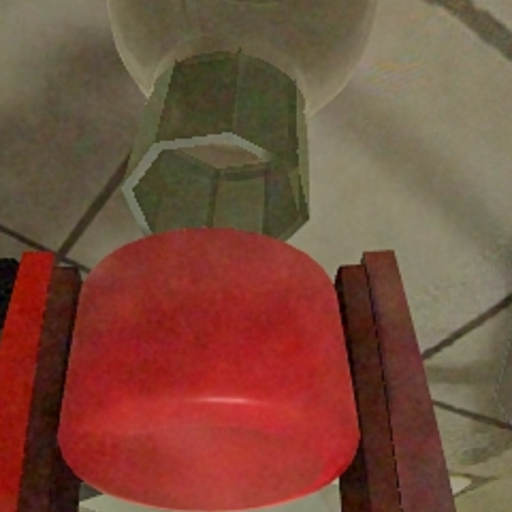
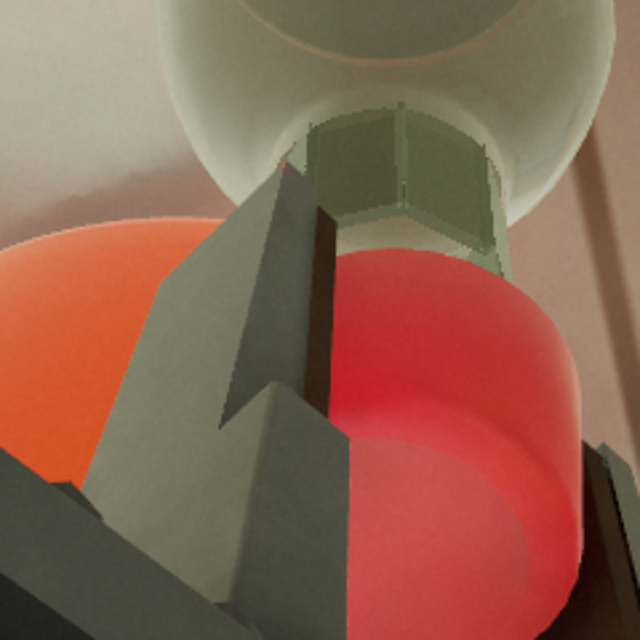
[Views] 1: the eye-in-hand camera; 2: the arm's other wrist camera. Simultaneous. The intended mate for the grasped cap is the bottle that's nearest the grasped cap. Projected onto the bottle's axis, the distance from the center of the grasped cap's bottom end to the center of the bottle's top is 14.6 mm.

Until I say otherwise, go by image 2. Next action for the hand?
Swing the grasped cap's rear end 5 deg right and 3 deg farther from the camera, pivoting on its leading end. Shift the grasped cap 2 mm left and 2 mm farther from the camera. Then push it straight on.

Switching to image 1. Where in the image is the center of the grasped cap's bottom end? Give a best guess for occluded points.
(208, 303)

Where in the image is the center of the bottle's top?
(215, 204)

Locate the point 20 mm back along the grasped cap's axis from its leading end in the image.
(208, 449)

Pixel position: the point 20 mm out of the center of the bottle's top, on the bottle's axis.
(199, 326)

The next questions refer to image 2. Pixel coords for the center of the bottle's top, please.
(386, 314)

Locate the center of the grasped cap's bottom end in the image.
(405, 388)

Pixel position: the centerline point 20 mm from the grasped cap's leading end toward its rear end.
(383, 533)

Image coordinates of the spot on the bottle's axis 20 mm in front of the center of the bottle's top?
(386, 447)

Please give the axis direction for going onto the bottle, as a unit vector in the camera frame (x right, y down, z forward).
[-0.04, -0.57, 0.82]

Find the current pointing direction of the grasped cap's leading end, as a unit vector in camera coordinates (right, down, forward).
[0.05, -0.53, 0.85]

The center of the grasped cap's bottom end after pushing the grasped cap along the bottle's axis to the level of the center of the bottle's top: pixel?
(403, 295)

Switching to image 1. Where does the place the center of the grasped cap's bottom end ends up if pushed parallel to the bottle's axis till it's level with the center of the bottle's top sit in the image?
(218, 218)

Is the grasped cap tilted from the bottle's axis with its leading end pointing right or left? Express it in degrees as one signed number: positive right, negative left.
-6

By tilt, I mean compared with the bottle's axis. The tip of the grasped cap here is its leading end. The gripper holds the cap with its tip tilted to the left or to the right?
The tip is tilted to the left.
